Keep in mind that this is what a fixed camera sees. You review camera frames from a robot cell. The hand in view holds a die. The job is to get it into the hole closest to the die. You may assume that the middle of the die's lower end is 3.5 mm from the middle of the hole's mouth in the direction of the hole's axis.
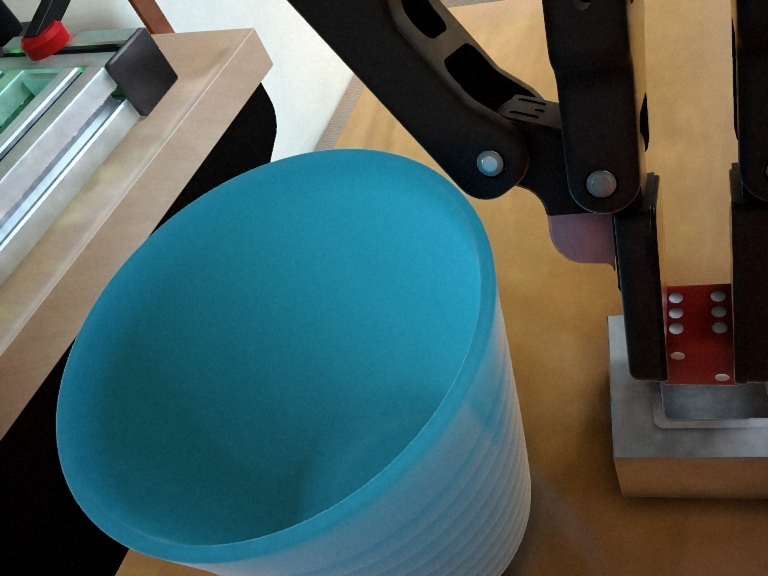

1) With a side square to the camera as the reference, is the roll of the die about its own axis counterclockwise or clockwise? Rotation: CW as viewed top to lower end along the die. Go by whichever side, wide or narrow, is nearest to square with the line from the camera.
clockwise
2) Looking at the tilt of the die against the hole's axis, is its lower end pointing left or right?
right
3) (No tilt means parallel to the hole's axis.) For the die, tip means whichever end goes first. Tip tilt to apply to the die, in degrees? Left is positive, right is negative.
+2°
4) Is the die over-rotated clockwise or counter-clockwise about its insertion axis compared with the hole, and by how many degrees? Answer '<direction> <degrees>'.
clockwise 5
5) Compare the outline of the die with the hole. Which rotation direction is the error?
Clockwise
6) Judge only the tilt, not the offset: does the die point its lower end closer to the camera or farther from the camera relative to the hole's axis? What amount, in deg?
closer, 3°
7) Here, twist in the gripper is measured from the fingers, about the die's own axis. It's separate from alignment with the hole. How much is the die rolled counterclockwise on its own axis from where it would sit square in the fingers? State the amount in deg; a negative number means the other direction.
1
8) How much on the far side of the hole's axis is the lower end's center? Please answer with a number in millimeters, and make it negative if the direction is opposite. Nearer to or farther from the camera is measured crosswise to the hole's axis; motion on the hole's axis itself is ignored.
2.0
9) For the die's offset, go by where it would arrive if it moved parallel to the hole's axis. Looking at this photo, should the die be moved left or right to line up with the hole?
It should be moved right.
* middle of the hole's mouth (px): [712, 373]
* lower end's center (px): [700, 356]
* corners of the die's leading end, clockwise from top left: [662, 328], [739, 326], [743, 388], [661, 386]
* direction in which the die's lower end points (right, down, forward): [0.36, 0.63, 0.69]
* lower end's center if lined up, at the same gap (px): [713, 365]
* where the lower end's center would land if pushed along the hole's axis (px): [700, 364]
